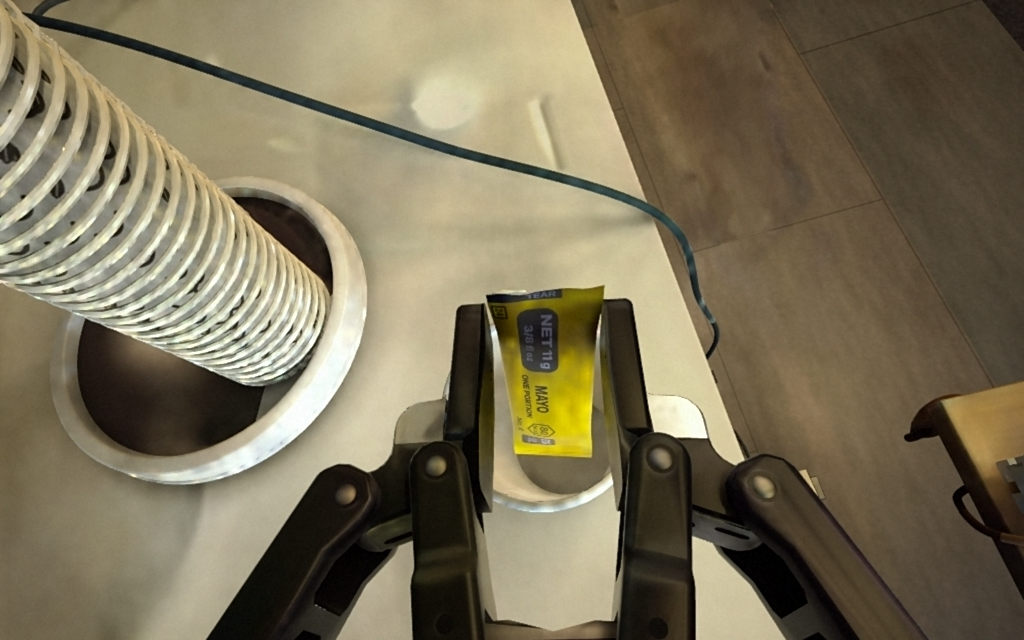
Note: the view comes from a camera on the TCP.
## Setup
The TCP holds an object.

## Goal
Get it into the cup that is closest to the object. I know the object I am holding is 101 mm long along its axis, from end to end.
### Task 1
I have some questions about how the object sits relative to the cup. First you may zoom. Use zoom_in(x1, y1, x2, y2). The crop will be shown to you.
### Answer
zoom_in(300, 140, 800, 640)
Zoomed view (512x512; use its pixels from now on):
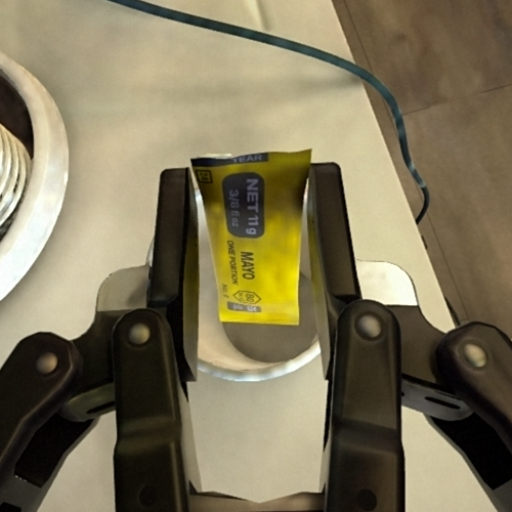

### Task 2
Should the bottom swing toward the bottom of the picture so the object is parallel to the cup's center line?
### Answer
no

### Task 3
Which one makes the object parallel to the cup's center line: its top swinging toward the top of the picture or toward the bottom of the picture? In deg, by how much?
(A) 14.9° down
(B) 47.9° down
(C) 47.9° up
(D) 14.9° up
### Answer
A

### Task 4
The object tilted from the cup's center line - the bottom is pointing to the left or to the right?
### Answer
left

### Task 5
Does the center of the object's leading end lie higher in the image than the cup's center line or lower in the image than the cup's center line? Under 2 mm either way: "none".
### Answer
lower

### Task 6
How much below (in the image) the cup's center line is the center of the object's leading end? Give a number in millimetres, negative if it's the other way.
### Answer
+25.1

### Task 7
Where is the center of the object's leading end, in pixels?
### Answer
(259, 322)

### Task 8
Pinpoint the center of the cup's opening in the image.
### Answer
(245, 269)

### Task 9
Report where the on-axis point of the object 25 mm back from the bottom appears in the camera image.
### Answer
(257, 292)

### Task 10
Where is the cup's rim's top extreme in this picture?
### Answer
(244, 179)

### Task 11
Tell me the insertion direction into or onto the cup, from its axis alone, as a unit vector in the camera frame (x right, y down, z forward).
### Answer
[0.18, 0.37, 0.91]

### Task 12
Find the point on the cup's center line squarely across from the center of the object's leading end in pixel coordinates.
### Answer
(239, 258)

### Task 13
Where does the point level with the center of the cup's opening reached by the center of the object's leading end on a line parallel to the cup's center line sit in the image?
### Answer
(264, 329)

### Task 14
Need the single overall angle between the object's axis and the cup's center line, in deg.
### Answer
16.1
